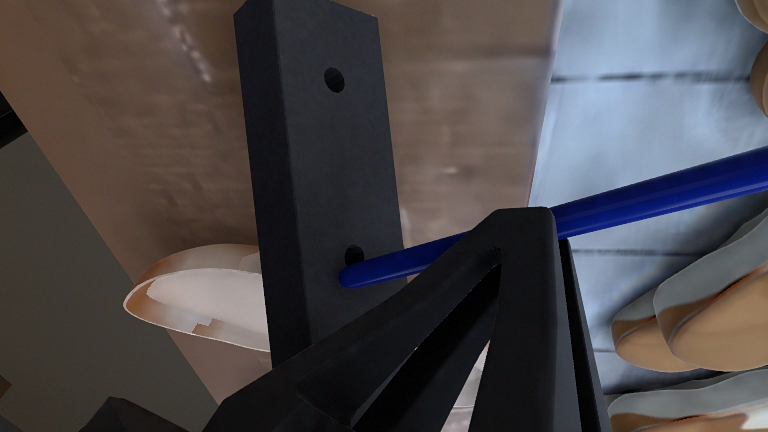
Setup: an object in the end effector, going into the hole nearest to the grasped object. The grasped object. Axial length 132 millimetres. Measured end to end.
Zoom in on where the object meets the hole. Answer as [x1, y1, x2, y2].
[280, 180, 440, 340]
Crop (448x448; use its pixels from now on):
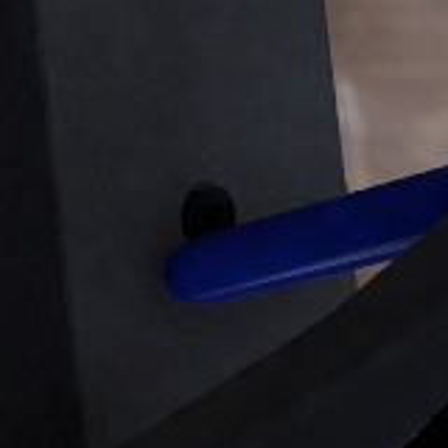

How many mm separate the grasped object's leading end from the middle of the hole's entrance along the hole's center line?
3.2 mm

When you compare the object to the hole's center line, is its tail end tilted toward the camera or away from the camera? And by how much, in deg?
Away, 10 degrees

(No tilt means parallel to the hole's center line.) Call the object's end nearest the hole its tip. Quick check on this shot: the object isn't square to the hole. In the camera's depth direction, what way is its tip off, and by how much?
Toward the camera, 10°

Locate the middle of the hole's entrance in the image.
[208, 216]

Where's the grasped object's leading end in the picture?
[181, 276]

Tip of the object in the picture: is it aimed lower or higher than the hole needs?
lower

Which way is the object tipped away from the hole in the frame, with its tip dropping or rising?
dropping

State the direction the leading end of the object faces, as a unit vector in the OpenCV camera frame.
[-0.79, 0.28, 0.55]

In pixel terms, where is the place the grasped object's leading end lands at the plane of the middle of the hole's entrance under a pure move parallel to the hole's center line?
[164, 275]

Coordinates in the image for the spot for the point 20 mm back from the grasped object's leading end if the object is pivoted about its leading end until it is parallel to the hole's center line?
[301, 281]

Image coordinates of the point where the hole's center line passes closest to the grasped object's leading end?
[225, 216]

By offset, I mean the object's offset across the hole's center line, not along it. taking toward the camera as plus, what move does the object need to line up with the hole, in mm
-6.6 mm

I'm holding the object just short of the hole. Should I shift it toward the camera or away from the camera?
I should shift it away from the camera.

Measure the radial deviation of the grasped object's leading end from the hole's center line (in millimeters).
9.7 mm
